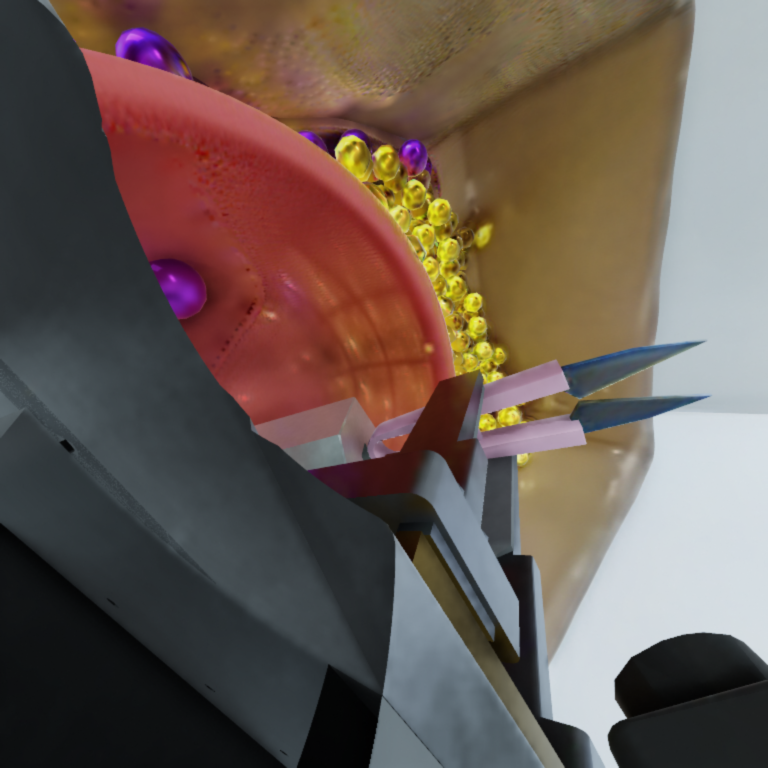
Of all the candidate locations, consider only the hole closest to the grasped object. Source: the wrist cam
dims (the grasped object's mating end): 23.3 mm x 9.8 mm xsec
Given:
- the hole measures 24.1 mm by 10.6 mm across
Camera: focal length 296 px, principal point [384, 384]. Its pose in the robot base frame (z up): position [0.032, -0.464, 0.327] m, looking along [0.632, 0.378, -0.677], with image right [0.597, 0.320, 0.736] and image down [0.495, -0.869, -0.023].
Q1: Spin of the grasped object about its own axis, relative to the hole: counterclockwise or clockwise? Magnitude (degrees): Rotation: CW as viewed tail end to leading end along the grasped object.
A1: 1 degree counterclockwise
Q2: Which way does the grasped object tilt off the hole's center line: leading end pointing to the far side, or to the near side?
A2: far side
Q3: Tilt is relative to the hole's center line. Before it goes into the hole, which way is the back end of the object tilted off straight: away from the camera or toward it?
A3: The back end is tilted 17° toward the camera.
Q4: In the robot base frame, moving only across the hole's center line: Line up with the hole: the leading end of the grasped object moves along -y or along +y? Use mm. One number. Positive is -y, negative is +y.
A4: 6.5
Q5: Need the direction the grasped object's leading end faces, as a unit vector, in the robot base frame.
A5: [-0.07, -0.37, -0.93]
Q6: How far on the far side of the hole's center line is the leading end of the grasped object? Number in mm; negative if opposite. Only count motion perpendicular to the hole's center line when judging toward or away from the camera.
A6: -2.1
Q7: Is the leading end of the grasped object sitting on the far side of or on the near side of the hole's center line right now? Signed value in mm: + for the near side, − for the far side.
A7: 2.1
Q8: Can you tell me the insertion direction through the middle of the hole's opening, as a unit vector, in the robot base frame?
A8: [-0.32, -0.48, -0.82]
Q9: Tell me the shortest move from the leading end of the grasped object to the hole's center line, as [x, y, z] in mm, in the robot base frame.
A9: [5.6, -6.5, 1.6]
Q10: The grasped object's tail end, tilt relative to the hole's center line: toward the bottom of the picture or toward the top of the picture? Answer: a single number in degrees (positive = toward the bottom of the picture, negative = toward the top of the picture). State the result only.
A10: 1
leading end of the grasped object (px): [373, 450]
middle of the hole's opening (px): [372, 471]
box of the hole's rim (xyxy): [361, 441, 382, 501]
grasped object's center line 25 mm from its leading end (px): [425, 437]
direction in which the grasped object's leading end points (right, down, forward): [-0.84, 0.30, 0.44]
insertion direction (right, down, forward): [-0.95, 0.28, 0.17]
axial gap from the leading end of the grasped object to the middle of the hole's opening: 2.9 mm
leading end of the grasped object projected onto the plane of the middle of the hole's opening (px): [366, 452]
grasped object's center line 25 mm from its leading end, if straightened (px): [429, 436]
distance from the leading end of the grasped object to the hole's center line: 8.8 mm
